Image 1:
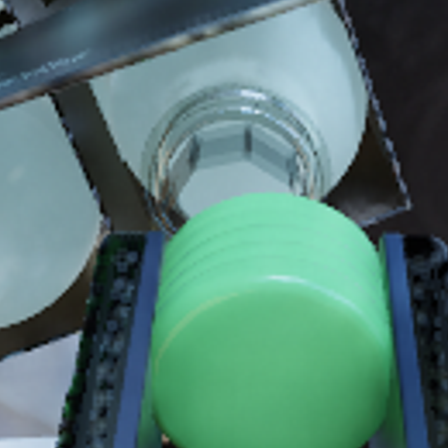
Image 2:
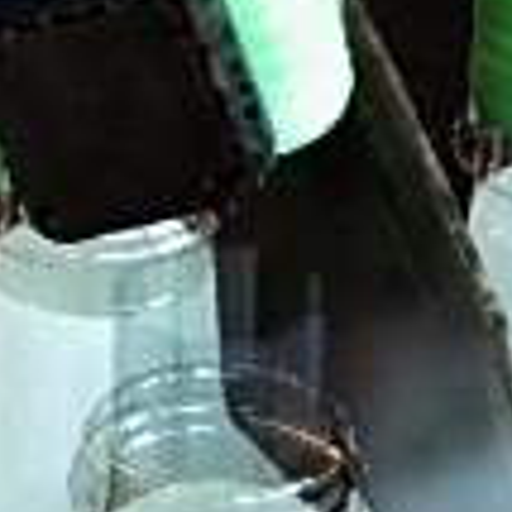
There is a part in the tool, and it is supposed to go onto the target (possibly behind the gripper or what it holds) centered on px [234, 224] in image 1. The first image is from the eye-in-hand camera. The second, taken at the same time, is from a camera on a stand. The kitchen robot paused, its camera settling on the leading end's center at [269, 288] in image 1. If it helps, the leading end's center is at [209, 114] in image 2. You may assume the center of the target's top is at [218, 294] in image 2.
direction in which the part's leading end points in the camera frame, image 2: [0.19, 0.86, 0.48]
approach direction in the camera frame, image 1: [-0.04, -0.32, 0.95]
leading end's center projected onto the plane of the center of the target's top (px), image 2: [208, 317]
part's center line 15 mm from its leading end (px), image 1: [269, 371]
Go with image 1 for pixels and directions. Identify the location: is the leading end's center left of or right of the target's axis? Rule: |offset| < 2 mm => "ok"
right
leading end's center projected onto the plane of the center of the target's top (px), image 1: [267, 226]
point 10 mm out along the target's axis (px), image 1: [232, 252]
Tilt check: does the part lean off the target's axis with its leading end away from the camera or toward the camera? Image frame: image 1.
toward
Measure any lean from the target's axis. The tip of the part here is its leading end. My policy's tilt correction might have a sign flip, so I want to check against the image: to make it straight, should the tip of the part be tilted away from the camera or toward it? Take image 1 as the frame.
The tip should be tilted away from the camera.
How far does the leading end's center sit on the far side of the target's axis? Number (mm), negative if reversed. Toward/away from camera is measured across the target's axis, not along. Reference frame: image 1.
0.2
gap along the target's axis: 20.5 mm
